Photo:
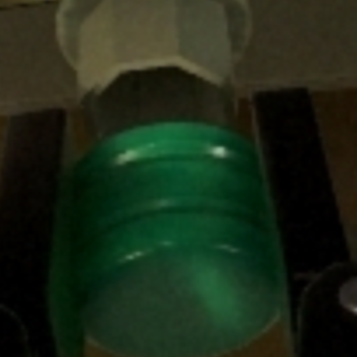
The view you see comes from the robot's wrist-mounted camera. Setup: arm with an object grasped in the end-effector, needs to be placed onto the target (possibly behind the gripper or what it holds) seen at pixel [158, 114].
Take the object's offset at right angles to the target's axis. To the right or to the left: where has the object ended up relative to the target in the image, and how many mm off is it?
To the right, 0.9 mm
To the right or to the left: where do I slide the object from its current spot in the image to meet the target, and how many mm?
To the left, 0.9 mm
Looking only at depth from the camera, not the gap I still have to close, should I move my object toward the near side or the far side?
Toward the near side.
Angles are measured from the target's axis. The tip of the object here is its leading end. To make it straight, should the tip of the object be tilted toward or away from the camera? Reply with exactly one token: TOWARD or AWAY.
AWAY
